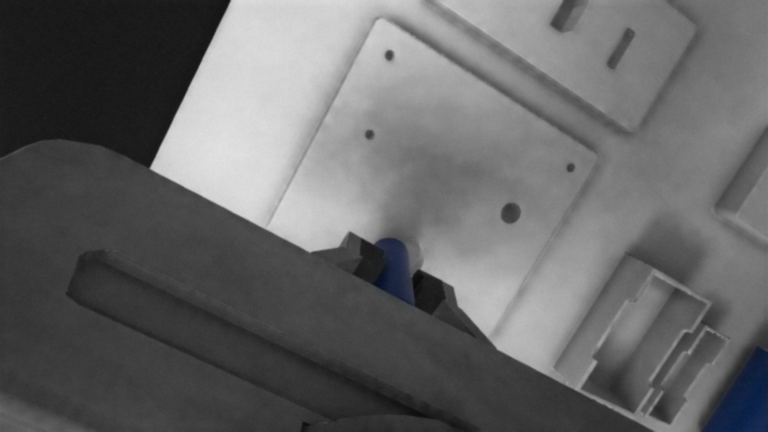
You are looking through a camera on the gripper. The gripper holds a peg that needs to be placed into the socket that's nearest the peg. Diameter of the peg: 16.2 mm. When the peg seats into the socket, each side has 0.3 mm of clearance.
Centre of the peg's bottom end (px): (388, 255)
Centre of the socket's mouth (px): (404, 258)
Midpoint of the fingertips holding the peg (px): (390, 272)
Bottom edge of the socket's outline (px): (404, 277)
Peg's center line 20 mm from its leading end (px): (389, 277)
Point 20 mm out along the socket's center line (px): (416, 275)
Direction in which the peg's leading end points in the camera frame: [0.00, -0.34, 0.94]
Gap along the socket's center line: 2.1 mm
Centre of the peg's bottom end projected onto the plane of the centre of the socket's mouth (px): (387, 254)

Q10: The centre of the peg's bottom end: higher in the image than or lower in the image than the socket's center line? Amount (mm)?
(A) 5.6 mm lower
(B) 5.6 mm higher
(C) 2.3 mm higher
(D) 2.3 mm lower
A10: C

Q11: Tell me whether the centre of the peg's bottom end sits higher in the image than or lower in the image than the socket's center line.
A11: Higher

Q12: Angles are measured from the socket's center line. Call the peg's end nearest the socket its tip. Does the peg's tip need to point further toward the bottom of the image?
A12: Yes

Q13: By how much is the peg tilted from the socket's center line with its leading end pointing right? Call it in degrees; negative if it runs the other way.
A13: 10.8

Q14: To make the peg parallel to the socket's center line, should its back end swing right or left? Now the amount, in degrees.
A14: 10.8° right
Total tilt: 12.0°
